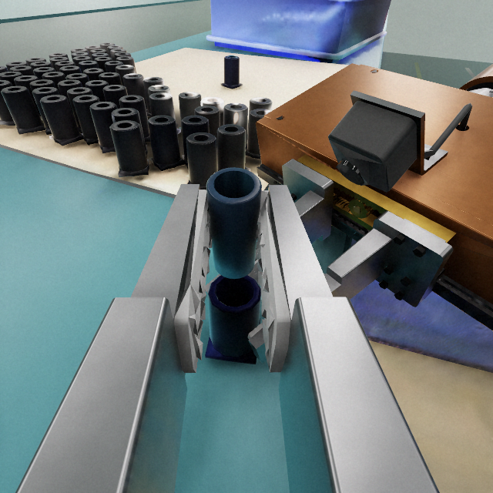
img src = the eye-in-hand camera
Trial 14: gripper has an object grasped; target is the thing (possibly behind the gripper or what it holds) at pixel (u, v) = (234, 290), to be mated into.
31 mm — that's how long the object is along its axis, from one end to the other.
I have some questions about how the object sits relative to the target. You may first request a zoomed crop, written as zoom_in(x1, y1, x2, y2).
zoom_in(100, 80, 340, 320)
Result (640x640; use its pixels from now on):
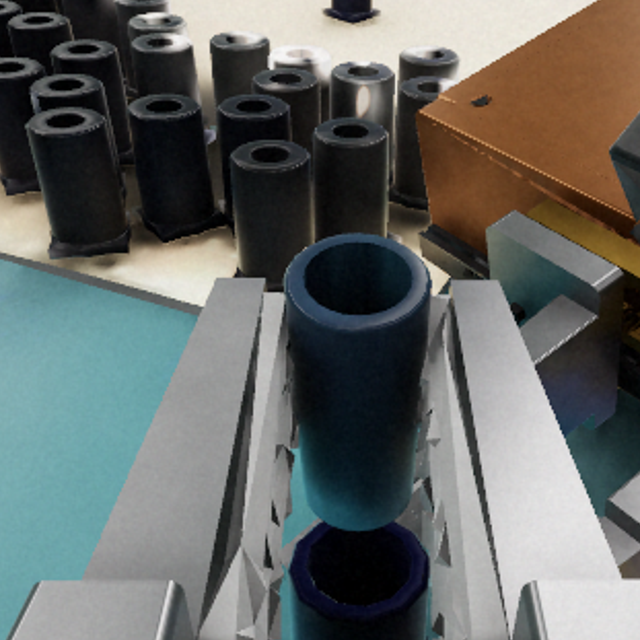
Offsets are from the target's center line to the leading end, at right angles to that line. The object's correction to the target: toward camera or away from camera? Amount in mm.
Away from camera, 4.1 mm.
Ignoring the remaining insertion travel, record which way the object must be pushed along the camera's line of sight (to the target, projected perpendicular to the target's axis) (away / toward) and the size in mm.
Away, 4.1 mm
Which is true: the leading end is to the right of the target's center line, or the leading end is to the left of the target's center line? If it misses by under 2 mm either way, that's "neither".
neither
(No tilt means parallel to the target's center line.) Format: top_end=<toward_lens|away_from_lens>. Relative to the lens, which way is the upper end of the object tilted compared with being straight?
top_end=toward_lens
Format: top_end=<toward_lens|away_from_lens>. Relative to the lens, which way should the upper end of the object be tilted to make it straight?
top_end=away_from_lens
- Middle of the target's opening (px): (359, 561)
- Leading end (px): (358, 486)
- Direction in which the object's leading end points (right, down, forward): [-0.03, 0.61, 0.79]
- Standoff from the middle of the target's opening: 18.3 mm
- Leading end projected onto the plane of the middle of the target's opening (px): (356, 586)
